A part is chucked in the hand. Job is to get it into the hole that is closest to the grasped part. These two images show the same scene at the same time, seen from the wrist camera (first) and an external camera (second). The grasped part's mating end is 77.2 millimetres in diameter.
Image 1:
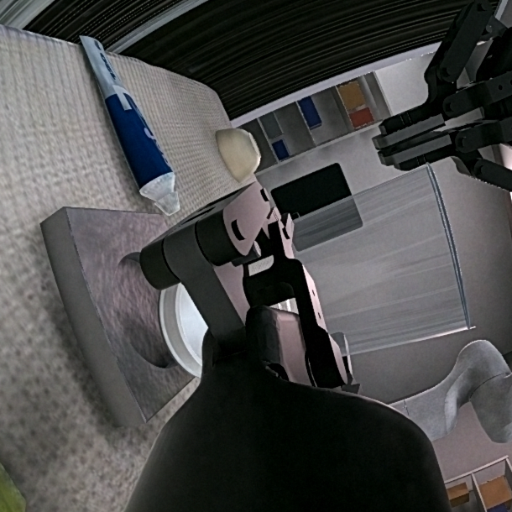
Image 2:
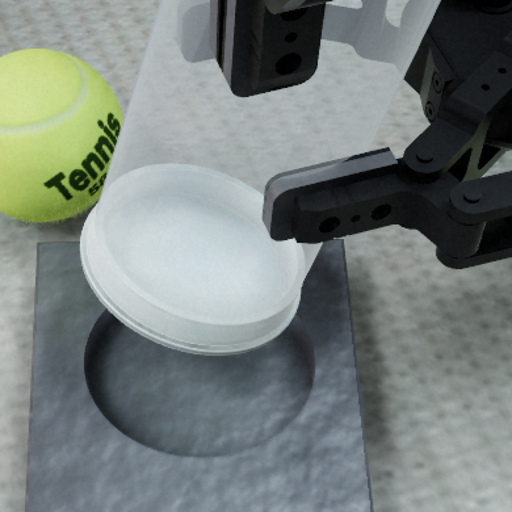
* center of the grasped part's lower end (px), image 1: (203, 318)
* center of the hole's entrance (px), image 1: (155, 308)
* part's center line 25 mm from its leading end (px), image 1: (234, 312)
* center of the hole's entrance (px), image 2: (199, 360)
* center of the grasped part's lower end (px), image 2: (190, 267)
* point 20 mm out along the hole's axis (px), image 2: (200, 324)
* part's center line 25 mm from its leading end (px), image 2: (211, 216)
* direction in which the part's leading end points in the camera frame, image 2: [-0.26, 0.60, 0.76]
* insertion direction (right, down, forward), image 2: [0.00, 0.56, 0.83]
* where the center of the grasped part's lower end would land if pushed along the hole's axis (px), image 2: (189, 322)
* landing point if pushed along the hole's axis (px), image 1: (167, 331)
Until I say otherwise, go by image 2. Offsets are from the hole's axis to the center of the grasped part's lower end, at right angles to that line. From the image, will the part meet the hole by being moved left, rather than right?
No
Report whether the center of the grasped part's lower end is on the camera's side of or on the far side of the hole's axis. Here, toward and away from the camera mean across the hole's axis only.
far side
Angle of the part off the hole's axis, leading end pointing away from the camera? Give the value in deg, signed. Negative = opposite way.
-4
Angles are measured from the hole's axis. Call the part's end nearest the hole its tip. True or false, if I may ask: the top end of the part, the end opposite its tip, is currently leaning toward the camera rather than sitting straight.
False
